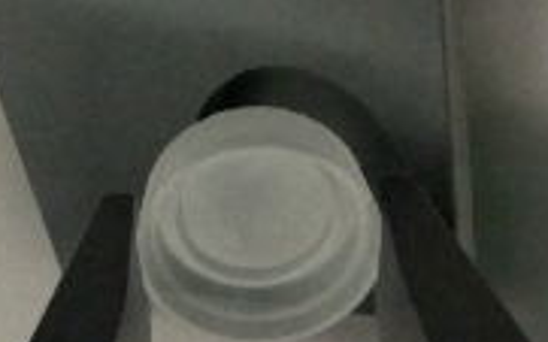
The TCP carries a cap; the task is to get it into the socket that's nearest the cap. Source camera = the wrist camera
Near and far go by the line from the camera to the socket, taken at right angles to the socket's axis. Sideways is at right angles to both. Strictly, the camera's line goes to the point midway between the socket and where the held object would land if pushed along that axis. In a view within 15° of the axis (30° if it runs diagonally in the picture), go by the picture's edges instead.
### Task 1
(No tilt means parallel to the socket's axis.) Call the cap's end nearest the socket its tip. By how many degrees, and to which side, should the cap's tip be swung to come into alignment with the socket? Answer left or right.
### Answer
24 degrees, right
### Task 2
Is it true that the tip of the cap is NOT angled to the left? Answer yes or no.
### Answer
no
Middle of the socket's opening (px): x=288, y=173
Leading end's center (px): x=254, y=204
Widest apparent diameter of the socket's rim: 221 px
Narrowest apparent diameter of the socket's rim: 183 px
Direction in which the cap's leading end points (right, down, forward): [-0.02, -0.56, 0.83]
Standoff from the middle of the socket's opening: 10.5 mm
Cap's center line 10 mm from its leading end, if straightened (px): x=220, y=241
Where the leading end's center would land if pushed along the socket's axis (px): x=284, y=170
